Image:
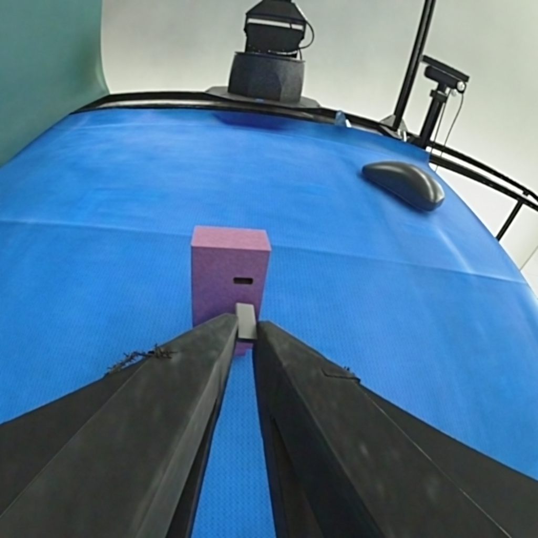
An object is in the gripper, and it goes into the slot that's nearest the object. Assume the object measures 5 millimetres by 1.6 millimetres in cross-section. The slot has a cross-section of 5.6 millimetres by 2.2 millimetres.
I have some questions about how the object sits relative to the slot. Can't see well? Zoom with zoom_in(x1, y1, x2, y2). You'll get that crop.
zoom_in(190, 270, 290, 370)
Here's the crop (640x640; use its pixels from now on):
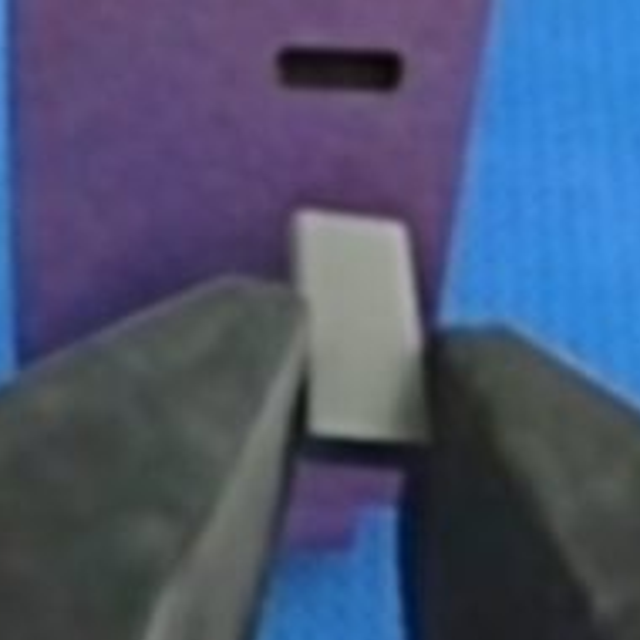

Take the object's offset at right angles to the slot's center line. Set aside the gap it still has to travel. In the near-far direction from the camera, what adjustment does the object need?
Move it nearer the camera.

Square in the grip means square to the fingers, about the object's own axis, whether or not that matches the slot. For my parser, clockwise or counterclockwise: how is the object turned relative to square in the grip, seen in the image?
clockwise

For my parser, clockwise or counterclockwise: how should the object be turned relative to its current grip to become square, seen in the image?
counterclockwise

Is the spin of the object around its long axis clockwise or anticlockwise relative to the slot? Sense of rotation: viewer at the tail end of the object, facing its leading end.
Clockwise

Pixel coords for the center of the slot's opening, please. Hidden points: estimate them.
(339, 69)

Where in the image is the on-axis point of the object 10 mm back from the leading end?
(360, 395)

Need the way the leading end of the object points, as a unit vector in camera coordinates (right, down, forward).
[-0.13, -0.52, 0.85]

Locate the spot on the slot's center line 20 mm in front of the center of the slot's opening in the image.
(377, 384)

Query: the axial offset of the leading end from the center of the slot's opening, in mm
7.7 mm

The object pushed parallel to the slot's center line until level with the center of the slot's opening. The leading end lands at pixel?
(334, 124)
